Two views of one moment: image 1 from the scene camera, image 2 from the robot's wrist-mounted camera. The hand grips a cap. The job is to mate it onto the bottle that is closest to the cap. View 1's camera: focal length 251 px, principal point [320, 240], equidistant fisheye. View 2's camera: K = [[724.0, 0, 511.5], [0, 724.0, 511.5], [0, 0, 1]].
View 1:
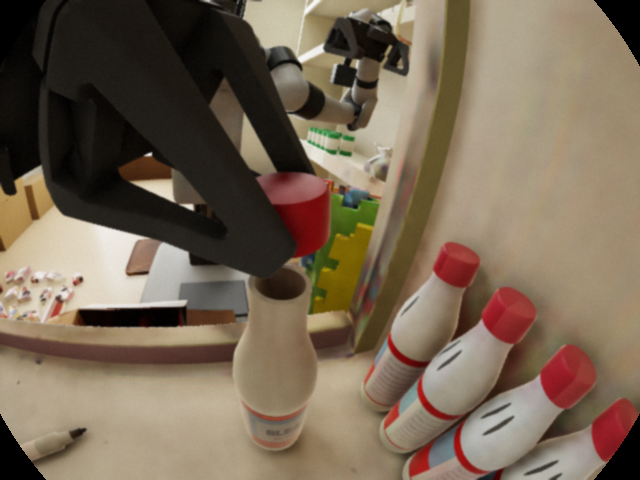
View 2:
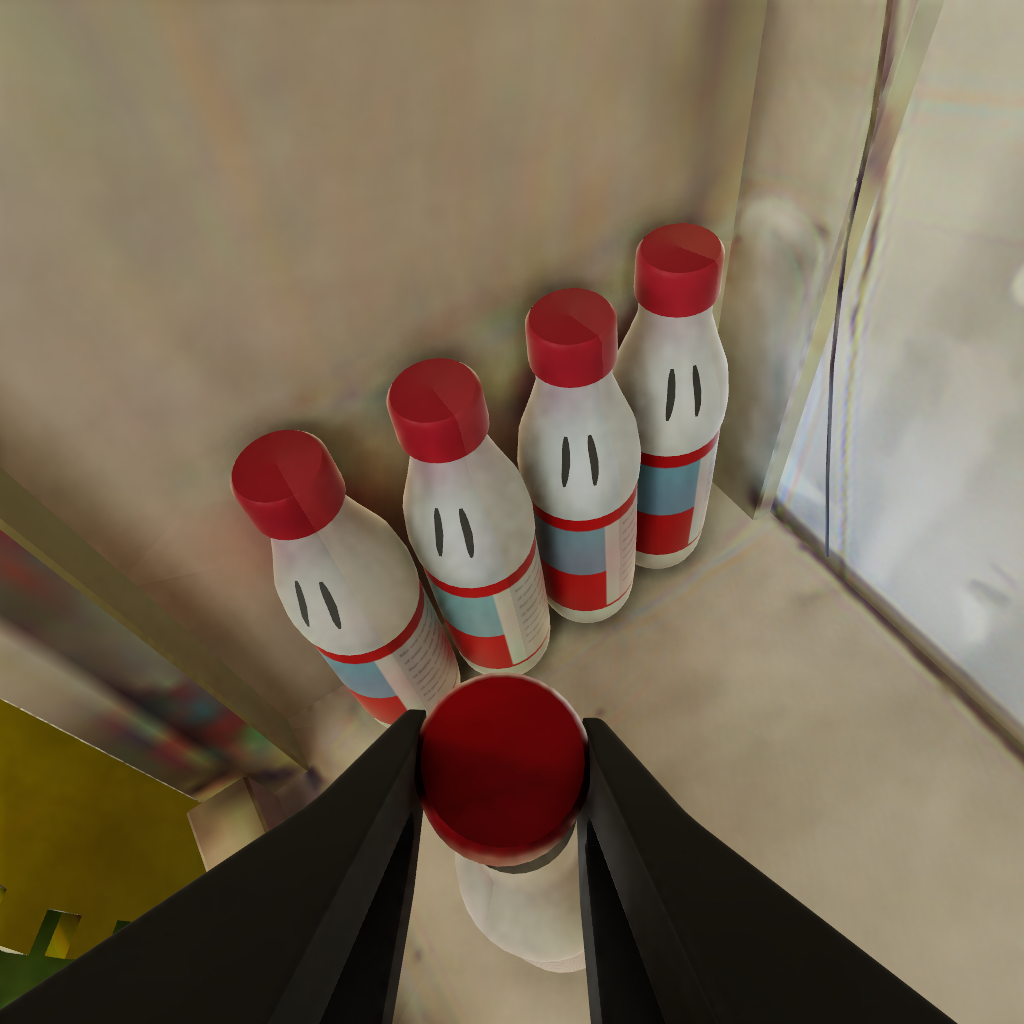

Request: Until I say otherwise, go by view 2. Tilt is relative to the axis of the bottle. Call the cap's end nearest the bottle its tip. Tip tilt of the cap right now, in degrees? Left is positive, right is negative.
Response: +8°

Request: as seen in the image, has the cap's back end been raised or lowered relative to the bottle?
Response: it's been lowered.
